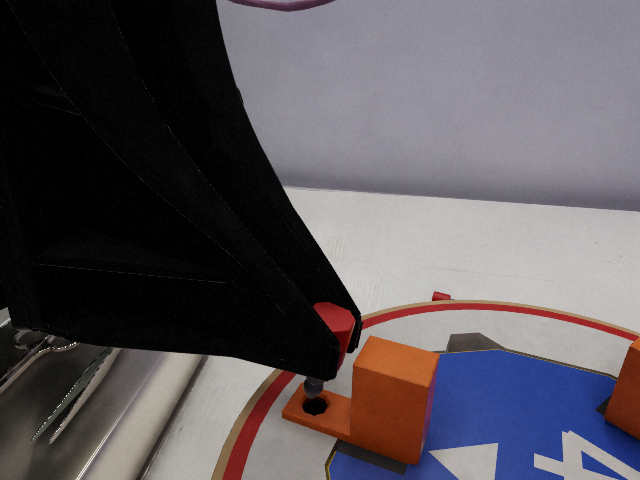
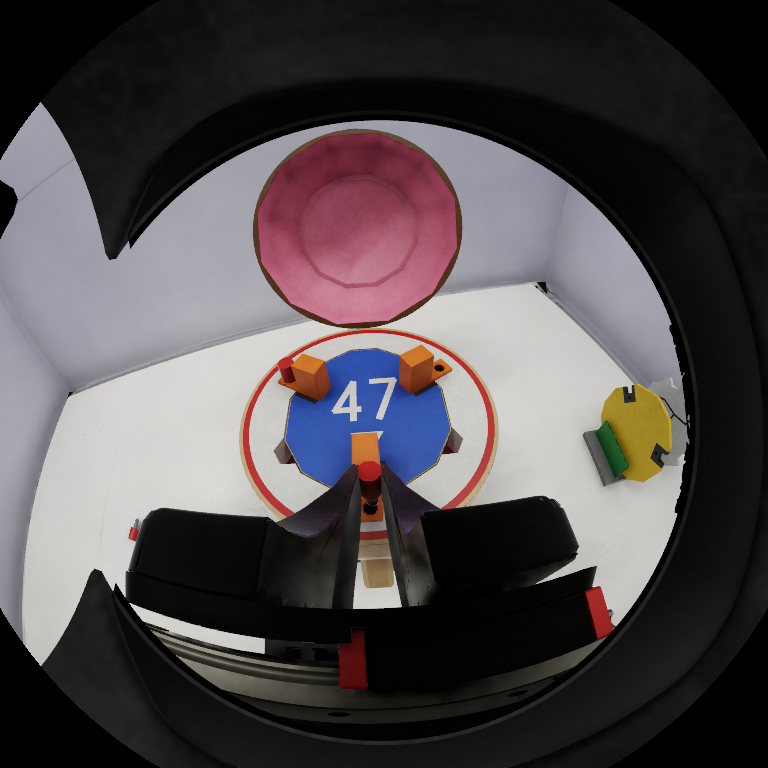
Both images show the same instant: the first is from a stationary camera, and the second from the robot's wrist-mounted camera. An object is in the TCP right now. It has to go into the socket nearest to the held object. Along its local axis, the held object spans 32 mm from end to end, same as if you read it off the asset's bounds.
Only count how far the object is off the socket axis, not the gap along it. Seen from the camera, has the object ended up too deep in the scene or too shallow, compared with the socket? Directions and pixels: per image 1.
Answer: Too shallow

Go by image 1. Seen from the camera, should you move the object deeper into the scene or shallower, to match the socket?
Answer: Deeper

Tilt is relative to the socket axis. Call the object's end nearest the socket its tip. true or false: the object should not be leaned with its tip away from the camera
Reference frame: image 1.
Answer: true

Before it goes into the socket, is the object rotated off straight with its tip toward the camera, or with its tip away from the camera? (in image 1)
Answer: It's rotated with its tip away from the camera.

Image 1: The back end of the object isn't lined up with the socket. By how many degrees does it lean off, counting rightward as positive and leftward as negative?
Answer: +11°

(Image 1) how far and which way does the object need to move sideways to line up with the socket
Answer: 1.3 mm right

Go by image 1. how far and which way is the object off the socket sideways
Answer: 1.3 mm left
